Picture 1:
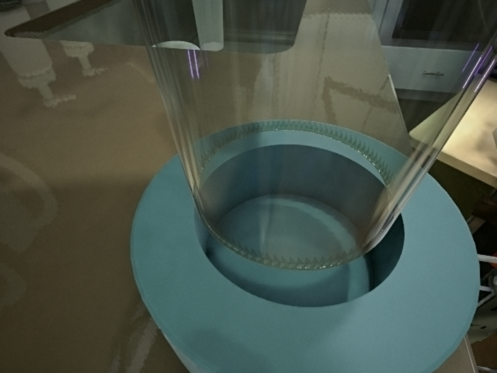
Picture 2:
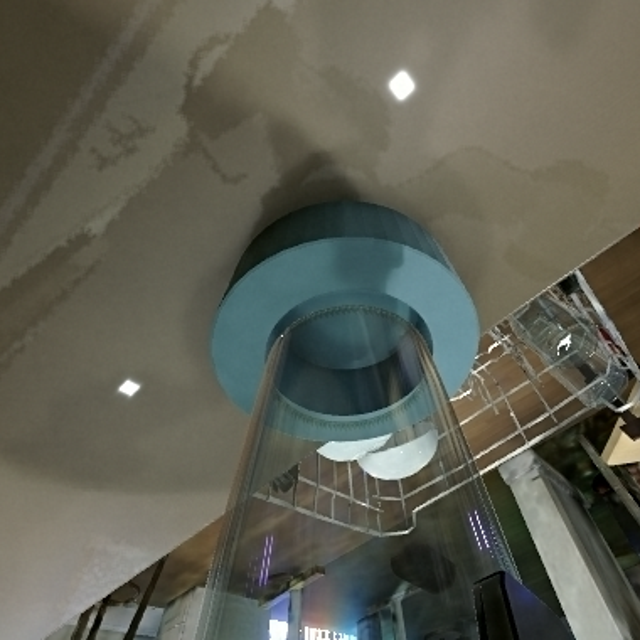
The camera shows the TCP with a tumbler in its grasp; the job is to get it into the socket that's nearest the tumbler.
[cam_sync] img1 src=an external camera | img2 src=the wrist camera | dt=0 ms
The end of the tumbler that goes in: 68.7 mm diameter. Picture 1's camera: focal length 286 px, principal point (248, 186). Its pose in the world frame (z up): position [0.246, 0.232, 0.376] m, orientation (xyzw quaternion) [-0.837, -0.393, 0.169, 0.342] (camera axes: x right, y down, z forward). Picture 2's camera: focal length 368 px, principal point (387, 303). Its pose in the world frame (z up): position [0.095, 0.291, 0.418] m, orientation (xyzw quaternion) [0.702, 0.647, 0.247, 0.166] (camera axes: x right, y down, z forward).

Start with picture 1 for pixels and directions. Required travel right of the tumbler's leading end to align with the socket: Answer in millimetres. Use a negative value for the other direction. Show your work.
Leading end at (290, 183), socket at (295, 205)
Gap along the axis ≈ 9.3 mm
Pushed straight in, it lands at (288, 201)
Its miss has a component of 7.6 px left
Scale that way ≈ 2.82 px/mm
Offset = 7.6 / 2.82 = 2.7 mm
=> 2.7
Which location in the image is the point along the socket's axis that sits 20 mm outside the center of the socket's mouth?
(302, 162)
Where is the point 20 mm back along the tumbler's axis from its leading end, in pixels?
(296, 133)
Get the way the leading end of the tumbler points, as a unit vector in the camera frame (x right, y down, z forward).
[0.02, 0.71, 0.71]
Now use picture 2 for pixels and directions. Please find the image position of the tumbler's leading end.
(350, 370)
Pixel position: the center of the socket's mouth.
(351, 360)
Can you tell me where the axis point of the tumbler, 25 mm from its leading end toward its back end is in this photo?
(353, 420)
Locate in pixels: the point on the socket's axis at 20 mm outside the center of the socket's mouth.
(354, 395)
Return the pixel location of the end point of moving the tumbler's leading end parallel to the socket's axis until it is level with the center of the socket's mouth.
(349, 355)
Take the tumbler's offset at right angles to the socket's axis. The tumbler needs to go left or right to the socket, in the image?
Right
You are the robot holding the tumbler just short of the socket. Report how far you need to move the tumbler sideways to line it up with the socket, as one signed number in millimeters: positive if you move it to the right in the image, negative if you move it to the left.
+0.7 mm
